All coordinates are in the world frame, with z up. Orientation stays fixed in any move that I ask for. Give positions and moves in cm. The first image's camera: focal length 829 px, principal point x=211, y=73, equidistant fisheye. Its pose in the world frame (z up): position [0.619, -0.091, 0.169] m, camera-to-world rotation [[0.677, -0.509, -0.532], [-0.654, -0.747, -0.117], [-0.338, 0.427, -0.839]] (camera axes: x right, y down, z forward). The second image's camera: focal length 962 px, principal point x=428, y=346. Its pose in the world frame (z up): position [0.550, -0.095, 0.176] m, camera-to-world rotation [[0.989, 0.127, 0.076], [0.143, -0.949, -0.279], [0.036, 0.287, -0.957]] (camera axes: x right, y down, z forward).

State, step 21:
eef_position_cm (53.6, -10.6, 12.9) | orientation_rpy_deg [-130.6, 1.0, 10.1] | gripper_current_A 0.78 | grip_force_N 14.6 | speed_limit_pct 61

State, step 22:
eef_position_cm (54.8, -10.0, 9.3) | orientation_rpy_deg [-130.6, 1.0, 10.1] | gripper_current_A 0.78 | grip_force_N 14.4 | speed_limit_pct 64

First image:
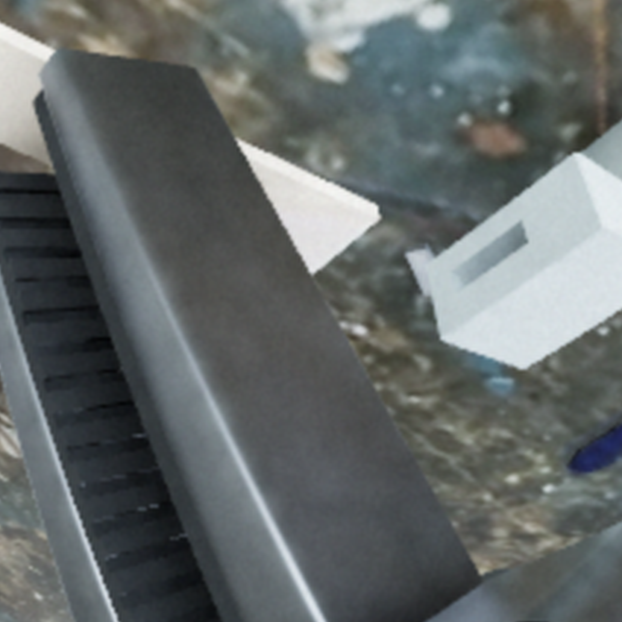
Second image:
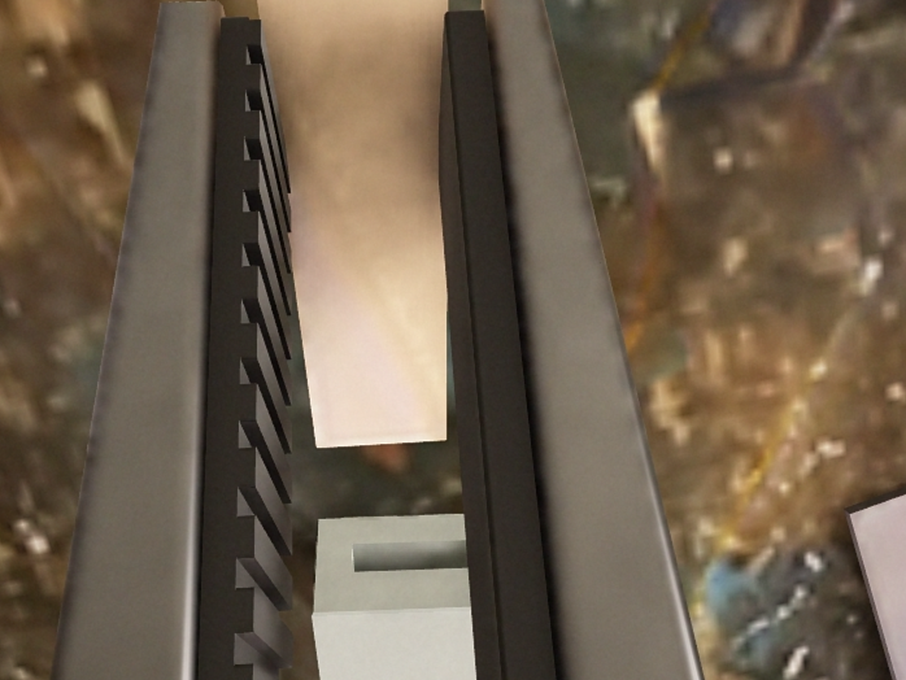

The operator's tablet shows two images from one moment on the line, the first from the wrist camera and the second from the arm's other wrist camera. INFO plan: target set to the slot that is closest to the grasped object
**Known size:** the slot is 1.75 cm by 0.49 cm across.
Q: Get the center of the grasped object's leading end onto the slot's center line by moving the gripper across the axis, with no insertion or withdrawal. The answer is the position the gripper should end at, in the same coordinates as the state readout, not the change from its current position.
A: (55.1, -9.7, 8.7)
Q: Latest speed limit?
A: 64%
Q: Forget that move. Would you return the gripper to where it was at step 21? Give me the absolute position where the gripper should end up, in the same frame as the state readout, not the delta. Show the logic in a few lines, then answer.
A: Now at (54.8, -10.0, 9.3)
Move by (-1.2, -0.6, 3.6)
x: 54.8 - 1.2 = 53.6
y: -10.0 - 0.6 = -10.6
z: 9.3 + 3.6 = 12.9
So: (53.6, -10.6, 12.9)
